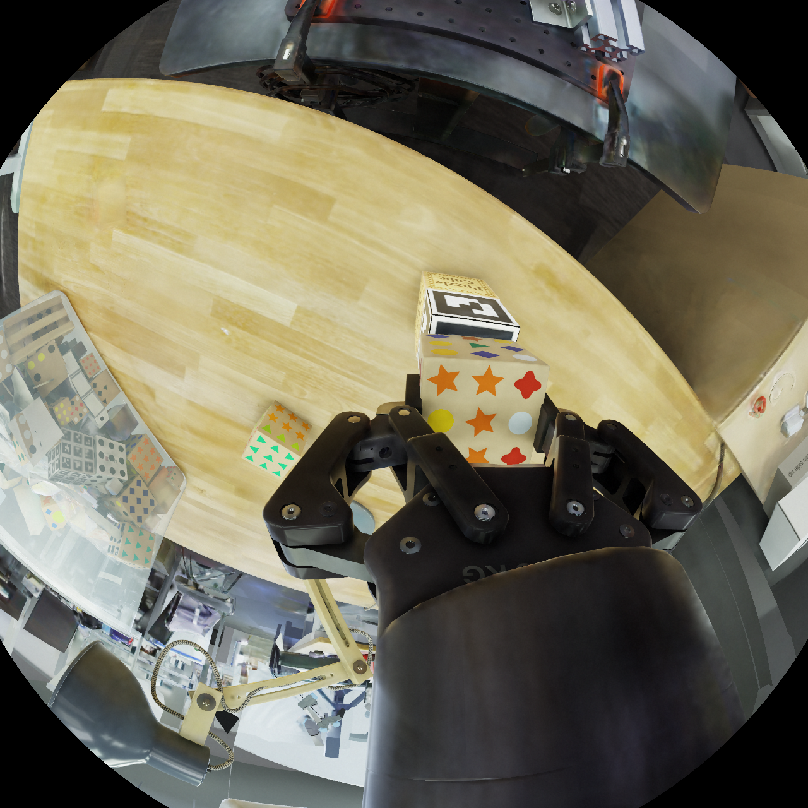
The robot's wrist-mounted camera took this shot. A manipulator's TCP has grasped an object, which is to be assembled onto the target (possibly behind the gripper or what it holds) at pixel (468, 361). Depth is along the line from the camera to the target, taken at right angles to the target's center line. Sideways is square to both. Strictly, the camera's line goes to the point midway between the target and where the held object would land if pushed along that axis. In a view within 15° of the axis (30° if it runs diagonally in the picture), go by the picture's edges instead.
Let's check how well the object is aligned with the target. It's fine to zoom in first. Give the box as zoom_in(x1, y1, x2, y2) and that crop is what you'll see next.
zoom_in(320, 280, 570, 530)
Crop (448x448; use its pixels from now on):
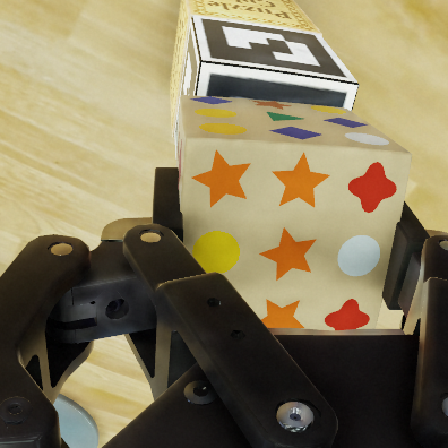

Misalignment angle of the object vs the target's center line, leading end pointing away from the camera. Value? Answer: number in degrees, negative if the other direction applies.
14

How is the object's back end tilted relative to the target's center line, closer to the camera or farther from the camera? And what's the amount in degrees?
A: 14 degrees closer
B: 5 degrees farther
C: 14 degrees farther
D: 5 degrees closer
A

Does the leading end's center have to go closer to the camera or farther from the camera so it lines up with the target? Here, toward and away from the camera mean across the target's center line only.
closer

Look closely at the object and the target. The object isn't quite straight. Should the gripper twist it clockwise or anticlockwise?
clockwise

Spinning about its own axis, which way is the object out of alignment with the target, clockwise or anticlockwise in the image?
It's out anticlockwise.

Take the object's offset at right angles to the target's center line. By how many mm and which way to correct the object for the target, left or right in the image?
6.6 mm right

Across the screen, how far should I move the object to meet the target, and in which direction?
6.6 mm to the right
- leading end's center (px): [258, 182]
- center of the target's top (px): [266, 144]
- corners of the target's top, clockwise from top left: [199, 60], [360, 83], [320, 216], [177, 202]
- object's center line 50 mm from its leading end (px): [284, 242]
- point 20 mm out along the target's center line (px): [276, 174]
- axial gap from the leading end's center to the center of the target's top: 11.2 mm
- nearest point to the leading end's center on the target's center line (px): [272, 160]
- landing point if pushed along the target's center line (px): [253, 165]
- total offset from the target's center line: 9.4 mm
